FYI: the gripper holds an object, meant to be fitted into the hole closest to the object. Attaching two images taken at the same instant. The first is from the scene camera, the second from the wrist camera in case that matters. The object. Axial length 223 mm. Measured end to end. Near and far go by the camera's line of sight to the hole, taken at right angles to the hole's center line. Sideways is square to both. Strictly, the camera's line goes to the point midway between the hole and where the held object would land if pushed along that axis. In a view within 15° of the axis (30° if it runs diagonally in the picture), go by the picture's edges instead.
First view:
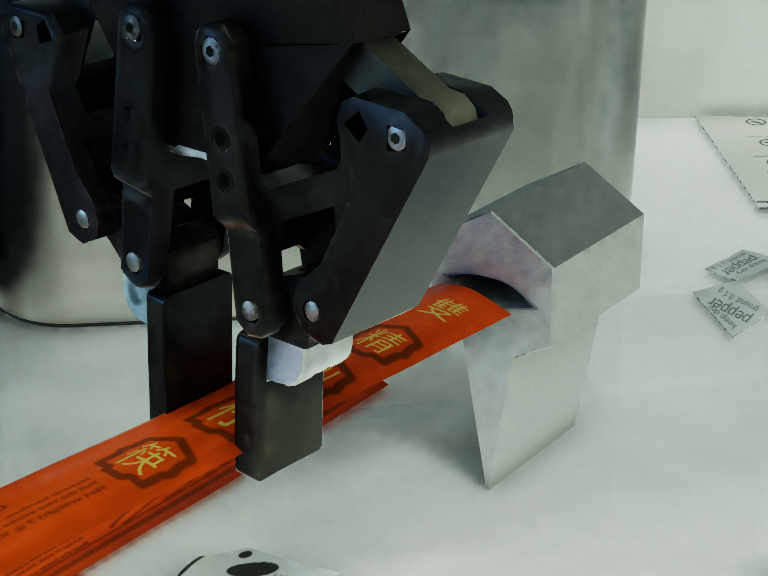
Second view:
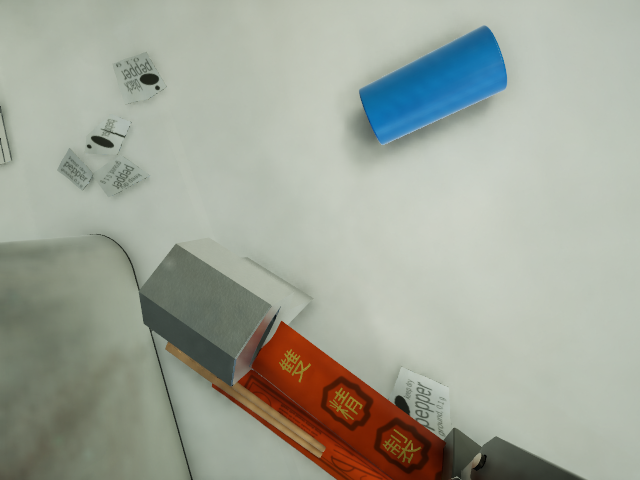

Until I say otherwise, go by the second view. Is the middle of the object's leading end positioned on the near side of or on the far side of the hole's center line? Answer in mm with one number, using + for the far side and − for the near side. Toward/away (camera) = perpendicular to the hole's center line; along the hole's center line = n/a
+5
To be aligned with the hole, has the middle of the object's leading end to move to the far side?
No
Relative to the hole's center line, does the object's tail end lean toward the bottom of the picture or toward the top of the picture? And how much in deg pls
3° down
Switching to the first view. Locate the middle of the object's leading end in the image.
(475, 297)
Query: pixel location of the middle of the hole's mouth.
(489, 290)
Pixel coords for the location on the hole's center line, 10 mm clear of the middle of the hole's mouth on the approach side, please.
(468, 302)
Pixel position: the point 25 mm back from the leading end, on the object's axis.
(417, 326)
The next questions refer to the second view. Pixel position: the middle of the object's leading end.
(264, 343)
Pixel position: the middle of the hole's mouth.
(264, 337)
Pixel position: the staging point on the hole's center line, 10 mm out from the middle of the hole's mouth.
(283, 350)
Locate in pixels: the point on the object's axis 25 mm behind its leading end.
(310, 379)
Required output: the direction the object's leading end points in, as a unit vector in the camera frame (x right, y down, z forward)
[-0.81, -0.54, 0.23]
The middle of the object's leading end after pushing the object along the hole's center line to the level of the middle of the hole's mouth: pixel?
(263, 342)
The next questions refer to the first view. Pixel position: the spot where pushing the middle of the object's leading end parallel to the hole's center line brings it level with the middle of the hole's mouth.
(476, 297)
